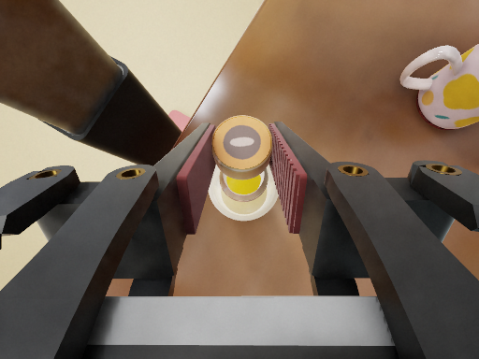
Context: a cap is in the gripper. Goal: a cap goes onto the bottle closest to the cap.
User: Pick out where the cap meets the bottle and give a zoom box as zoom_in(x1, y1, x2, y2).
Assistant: zoom_in(180, 80, 330, 230)
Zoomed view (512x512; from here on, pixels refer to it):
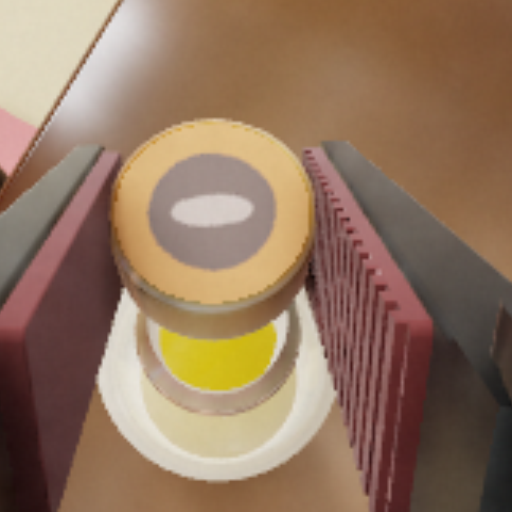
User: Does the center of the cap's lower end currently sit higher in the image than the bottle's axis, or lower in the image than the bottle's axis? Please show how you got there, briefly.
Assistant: Bottom at (213, 247), bottle at (217, 328)
Gap along the axis ≈ 25.6 mm
Pushed straight on, it lands at (214, 279)
Its miss has a component of 49.4 px toward the top of the picture
Scale that way ≈ 4.9 px/mm
Offset = 49.4 / 4.9 = 10.1 mm
Answer: Higher
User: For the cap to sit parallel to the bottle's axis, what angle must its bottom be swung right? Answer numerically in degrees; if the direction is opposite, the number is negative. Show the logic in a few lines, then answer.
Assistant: Bottom at (213, 247)
10 mm back along its center line: (212, 221)
If it were straight, that would be at (212, 230)
The difference has a component of 0.5 px left
At about 6.51 px/mm, that's 0.5 / 6.51 = 0.1 mm
Its rear end leans asin(0.1 / 10) = 1° that way, so its bottom points right
Answer: -1
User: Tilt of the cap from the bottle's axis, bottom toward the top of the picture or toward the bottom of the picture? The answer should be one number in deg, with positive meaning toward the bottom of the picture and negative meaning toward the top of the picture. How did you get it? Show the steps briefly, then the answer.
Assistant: Bottom at (213, 247)
10 mm back along its center line: (212, 221)
If it were straight, that would be at (212, 230)
The difference has a component of 10.0 px toward the top of the picture
At about 6.37 px/mm, that's 10.0 / 6.37 = 1.6 mm
Its rear end leans asin(1.6 / 10) = 9° that way, so its bottom points toward the bottom of the picture
Answer: 9
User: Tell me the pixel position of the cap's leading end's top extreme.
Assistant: (213, 160)
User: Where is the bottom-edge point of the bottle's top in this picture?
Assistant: (217, 412)
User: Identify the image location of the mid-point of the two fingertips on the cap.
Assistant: (212, 213)
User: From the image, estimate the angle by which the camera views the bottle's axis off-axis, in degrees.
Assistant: 8°
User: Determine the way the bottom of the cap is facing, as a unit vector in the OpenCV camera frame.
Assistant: [0.03, 0.28, 0.96]
